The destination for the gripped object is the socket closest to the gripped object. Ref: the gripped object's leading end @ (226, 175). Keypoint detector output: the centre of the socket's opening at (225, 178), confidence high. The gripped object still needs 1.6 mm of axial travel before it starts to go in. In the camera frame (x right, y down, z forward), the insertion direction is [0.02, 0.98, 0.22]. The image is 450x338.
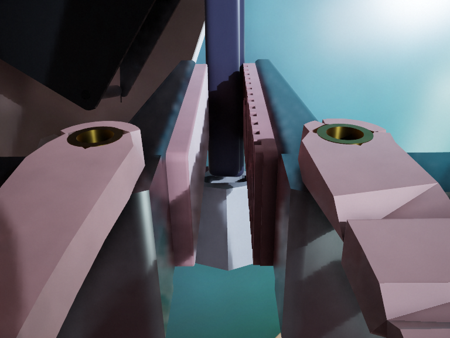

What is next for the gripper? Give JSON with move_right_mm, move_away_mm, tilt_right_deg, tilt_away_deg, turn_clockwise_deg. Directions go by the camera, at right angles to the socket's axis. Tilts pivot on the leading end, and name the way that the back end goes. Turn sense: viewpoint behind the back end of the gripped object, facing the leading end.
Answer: {"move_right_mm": -0.3, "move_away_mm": 2.3, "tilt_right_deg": -1, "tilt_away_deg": 5, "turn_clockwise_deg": -8}
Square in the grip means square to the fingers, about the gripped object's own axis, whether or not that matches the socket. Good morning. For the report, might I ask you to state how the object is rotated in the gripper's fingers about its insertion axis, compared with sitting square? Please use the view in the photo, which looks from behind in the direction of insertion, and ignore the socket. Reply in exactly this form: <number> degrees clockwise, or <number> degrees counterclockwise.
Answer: 7 degrees clockwise
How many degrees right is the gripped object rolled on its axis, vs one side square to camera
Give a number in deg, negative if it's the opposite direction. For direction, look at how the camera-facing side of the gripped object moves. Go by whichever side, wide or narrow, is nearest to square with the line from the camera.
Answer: -8
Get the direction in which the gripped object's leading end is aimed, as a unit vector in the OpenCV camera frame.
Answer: [0.01, 0.96, 0.29]
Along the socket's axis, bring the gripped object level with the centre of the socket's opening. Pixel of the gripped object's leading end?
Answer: (227, 180)
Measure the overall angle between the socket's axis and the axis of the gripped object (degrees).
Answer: 5°
